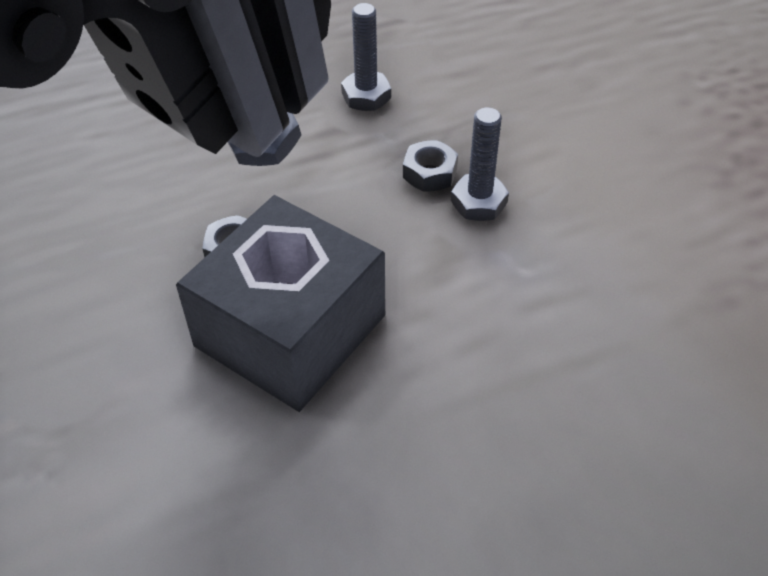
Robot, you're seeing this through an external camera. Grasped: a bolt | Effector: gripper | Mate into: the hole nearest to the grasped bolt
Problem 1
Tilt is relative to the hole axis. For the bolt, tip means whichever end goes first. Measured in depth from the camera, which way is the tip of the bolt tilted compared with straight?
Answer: Away from the camera
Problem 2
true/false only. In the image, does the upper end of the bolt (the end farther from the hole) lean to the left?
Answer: true
